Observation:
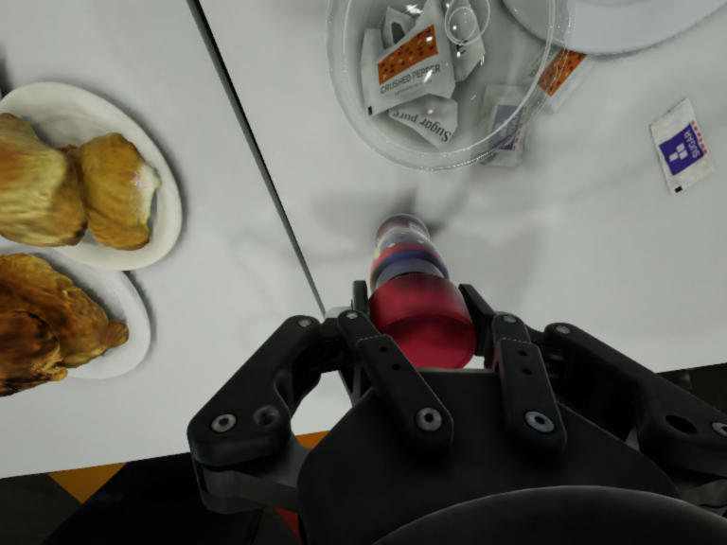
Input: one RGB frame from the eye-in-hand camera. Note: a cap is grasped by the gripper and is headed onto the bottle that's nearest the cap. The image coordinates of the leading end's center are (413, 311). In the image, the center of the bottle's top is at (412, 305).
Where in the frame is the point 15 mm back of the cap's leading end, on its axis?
(417, 332)
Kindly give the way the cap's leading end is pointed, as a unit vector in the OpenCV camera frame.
[0.01, -0.59, 0.80]
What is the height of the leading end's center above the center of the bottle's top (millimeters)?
6.1
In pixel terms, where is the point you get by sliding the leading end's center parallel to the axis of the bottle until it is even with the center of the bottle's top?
(412, 305)
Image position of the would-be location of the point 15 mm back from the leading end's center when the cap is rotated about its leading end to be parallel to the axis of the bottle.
(416, 328)
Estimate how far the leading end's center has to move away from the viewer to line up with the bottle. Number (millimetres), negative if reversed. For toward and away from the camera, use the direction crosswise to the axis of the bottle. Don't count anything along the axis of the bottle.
0.4
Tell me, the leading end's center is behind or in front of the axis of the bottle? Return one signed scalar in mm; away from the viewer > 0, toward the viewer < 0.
-0.4
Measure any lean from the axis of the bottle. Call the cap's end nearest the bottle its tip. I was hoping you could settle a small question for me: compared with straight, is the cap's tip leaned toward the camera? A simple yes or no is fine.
Yes
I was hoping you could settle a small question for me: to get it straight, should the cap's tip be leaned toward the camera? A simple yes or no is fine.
No
